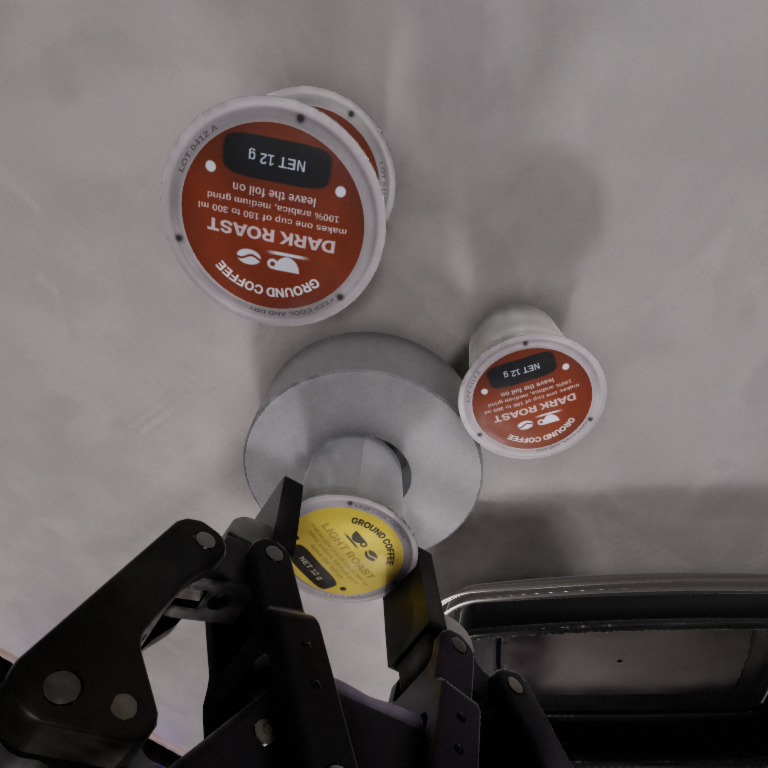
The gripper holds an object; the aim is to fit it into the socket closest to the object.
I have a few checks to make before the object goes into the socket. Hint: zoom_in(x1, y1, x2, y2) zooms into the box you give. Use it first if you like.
zoom_in(220, 360, 470, 610)
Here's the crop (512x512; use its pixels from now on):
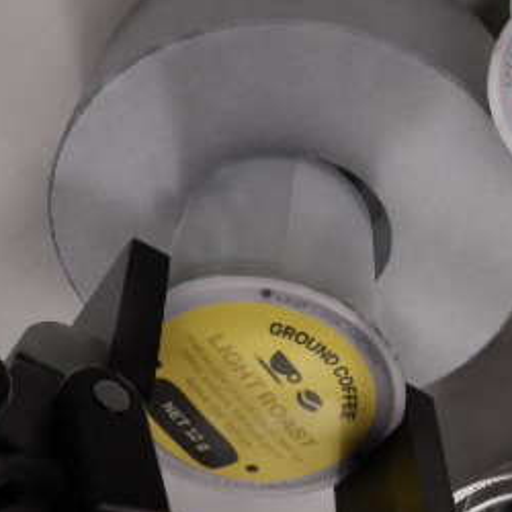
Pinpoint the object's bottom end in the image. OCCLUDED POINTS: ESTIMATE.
(278, 224)
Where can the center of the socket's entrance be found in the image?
(290, 237)
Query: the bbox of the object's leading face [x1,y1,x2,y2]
[186, 148, 371, 295]
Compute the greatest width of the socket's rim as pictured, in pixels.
203 px
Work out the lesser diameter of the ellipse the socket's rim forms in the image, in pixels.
158 px
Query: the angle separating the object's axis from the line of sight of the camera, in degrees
39 deg
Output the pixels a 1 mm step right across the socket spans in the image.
5.0
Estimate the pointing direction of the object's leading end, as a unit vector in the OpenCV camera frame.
[0.05, -0.50, 0.87]
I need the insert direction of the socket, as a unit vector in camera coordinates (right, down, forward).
[0.06, -0.49, 0.87]
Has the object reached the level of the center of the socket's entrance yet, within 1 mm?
yes
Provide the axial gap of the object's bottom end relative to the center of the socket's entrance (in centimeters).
0.06 cm
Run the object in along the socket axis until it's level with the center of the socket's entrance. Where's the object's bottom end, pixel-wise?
(279, 223)
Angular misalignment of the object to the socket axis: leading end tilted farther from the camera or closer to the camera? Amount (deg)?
0 deg
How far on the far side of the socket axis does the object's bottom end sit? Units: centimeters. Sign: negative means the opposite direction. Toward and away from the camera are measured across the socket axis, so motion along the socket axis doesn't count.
-0.30
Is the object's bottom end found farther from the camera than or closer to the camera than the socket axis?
closer
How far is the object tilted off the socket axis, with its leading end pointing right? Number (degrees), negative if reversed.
0
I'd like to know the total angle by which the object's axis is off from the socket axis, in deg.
0 deg
